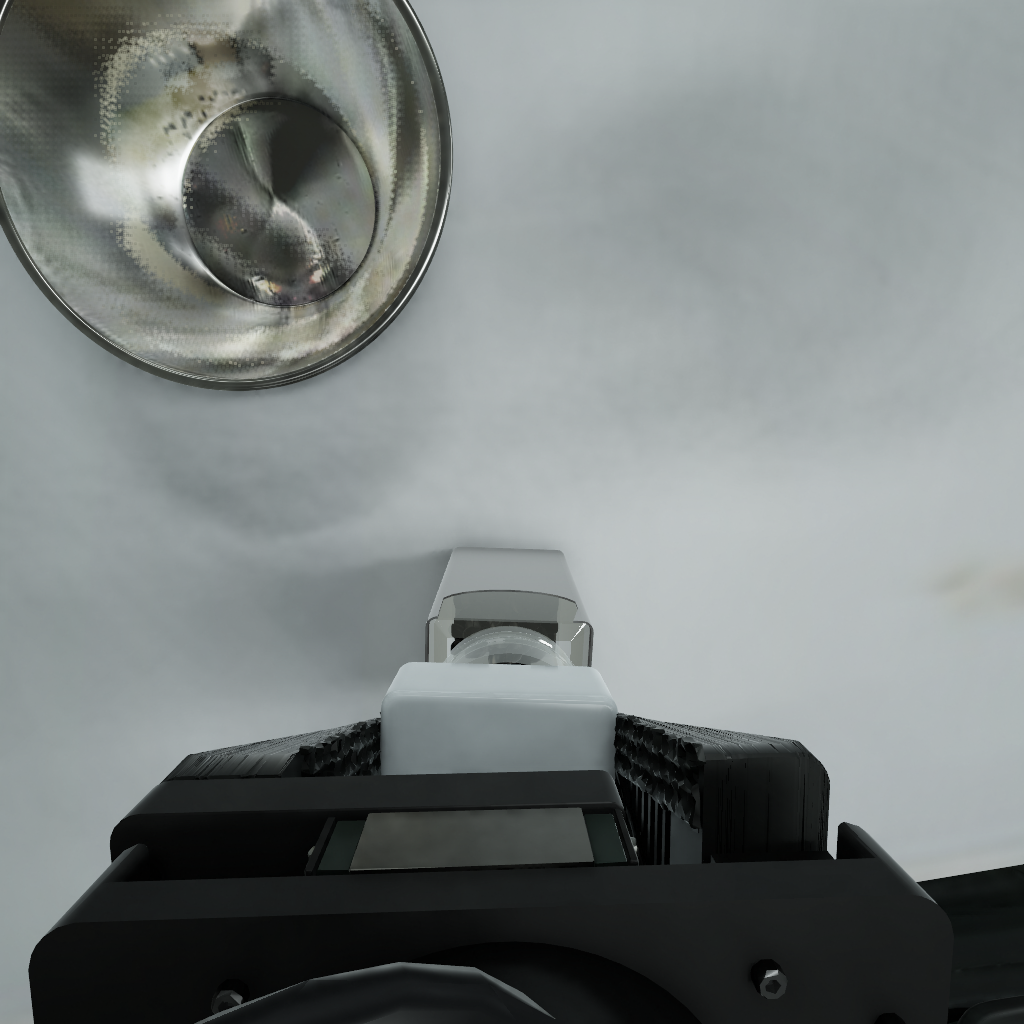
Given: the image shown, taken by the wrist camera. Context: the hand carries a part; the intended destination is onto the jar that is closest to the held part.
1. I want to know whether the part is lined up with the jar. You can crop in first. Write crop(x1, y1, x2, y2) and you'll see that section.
crop(320, 630, 680, 990)
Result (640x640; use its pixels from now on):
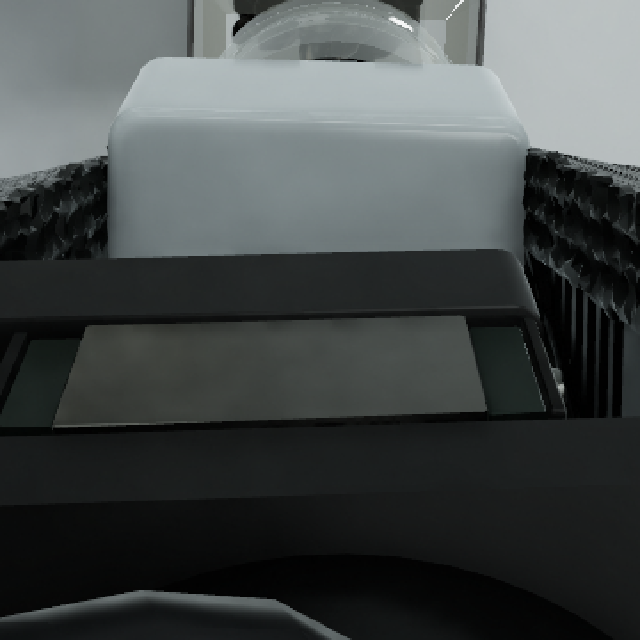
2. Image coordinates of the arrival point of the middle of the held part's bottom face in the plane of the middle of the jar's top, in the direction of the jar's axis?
(316, 180)
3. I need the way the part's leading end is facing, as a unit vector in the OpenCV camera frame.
[-0.02, -0.05, 1.00]
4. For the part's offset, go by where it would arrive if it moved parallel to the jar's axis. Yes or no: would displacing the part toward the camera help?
Yes
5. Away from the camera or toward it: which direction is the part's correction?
Toward the camera.
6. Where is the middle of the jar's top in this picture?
(332, 176)
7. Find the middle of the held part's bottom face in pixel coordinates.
(315, 238)
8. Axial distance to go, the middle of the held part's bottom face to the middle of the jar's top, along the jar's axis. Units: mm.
17.3 mm
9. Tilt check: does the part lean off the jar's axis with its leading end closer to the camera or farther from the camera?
farther
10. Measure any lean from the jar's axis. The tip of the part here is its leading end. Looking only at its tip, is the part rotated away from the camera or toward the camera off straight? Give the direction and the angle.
Away from the camera, 8°
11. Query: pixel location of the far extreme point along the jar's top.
(331, 305)
